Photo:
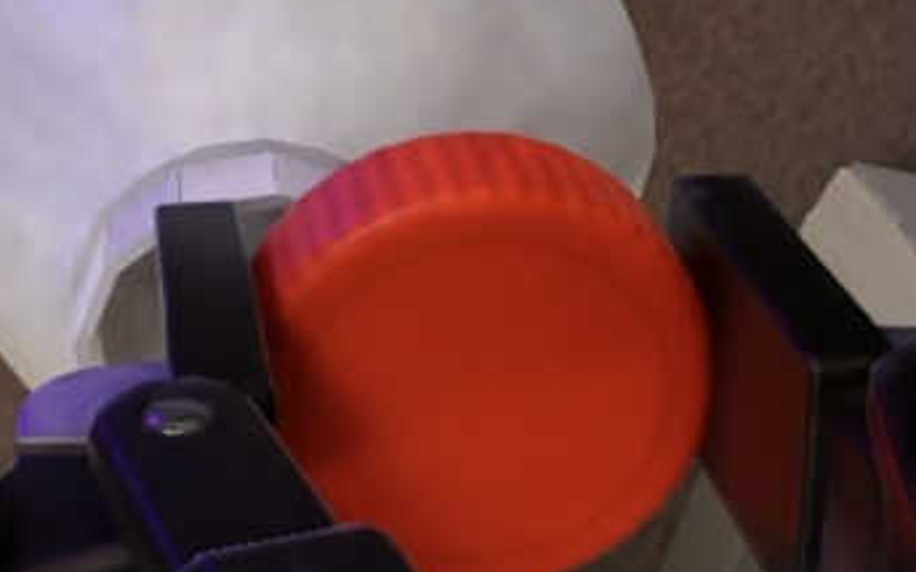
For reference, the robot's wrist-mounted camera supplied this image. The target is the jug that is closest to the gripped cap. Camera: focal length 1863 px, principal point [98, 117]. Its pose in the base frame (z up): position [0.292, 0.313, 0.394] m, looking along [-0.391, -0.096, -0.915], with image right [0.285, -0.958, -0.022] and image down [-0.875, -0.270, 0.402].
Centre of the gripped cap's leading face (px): [452, 327]
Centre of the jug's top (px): [256, 359]
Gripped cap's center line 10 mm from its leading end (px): [474, 387]
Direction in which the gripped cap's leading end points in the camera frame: [0.00, -0.40, 0.92]
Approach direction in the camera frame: [0.02, -0.40, 0.92]
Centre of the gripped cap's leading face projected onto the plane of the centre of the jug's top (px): [445, 303]
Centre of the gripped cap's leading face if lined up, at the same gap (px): [259, 385]
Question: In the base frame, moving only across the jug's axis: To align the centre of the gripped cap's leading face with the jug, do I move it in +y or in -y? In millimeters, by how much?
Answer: 15 mm +y
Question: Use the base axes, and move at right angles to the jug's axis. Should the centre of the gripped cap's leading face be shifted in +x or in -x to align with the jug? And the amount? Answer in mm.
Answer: 11 mm -x
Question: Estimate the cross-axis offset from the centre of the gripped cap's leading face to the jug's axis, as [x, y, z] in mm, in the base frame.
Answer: [-10.8, 14.5, 0.0]
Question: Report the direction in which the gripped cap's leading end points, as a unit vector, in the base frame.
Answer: [-0.01, 0.02, -1.00]
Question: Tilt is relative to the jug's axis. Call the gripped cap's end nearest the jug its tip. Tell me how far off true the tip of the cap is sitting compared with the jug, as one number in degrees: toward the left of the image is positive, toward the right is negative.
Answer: 2°
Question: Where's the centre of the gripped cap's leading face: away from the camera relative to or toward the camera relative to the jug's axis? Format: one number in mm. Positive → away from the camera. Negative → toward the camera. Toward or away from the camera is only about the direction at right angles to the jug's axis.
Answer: -2
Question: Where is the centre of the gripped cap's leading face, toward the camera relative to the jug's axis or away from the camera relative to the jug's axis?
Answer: Toward
